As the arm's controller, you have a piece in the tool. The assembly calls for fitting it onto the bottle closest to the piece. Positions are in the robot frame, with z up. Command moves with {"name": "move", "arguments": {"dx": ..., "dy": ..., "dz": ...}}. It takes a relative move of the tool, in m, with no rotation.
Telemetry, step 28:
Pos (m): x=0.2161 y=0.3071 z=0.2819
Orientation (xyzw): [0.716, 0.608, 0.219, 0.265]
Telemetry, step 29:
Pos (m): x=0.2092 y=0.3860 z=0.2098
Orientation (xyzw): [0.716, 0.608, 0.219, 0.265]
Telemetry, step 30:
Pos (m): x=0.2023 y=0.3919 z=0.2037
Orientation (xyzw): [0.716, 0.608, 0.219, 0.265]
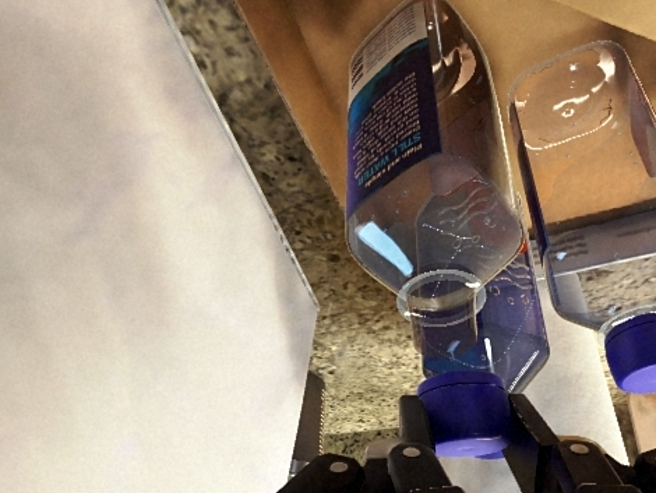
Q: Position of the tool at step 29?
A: x=0.2092 y=0.3860 z=0.2098

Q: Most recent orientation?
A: [0.716, 0.608, 0.219, 0.265]

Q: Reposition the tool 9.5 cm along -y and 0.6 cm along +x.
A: {"name": "move", "arguments": {"dx": 0.0060, "dy": -0.0950, "dz": 0.0000}}
